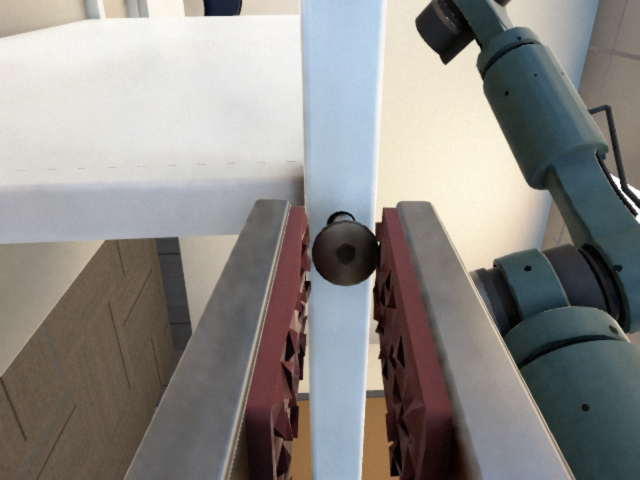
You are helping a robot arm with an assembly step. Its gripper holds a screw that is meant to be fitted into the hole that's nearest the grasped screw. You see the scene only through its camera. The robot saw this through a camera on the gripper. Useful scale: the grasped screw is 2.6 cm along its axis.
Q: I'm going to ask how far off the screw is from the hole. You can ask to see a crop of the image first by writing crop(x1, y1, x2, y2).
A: crop(250, 120, 460, 330)
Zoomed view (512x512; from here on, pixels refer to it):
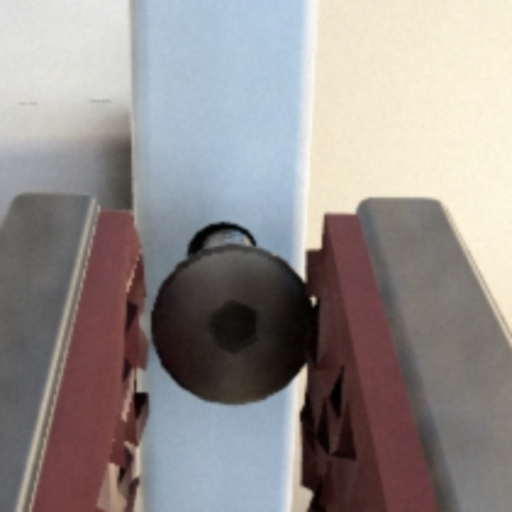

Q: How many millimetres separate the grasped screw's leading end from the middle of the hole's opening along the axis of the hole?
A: 5 mm

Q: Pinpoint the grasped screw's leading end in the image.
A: (226, 256)

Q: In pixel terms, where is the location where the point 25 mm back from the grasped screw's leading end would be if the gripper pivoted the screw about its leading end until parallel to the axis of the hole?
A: (263, 433)

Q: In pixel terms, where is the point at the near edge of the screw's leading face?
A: (221, 228)

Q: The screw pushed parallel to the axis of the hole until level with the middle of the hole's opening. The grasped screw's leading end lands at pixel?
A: (221, 228)

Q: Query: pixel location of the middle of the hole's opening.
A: (222, 254)

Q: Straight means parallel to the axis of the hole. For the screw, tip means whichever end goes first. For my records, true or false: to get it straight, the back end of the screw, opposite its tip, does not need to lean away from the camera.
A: False

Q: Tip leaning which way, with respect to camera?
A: Away from the camera.

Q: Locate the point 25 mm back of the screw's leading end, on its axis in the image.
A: (233, 324)

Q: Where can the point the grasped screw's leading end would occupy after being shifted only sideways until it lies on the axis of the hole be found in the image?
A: (228, 283)

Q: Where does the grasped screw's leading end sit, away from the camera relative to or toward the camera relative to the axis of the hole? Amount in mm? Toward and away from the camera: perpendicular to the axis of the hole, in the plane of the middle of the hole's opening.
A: Toward, 3 mm

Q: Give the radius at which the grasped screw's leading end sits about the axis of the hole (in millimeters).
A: 3 mm
